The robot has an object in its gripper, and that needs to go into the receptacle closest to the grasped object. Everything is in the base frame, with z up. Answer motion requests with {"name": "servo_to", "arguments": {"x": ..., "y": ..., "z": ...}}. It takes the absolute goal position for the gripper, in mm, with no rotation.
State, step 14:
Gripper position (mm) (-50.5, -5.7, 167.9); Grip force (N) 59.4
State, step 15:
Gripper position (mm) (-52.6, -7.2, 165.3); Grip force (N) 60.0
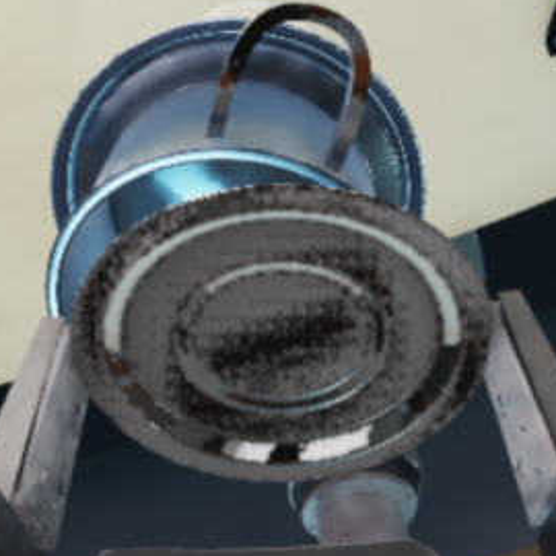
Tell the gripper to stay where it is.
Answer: {"name": "servo_to", "arguments": {"x": -52.6, "y": -7.2, "z": 165.3}}
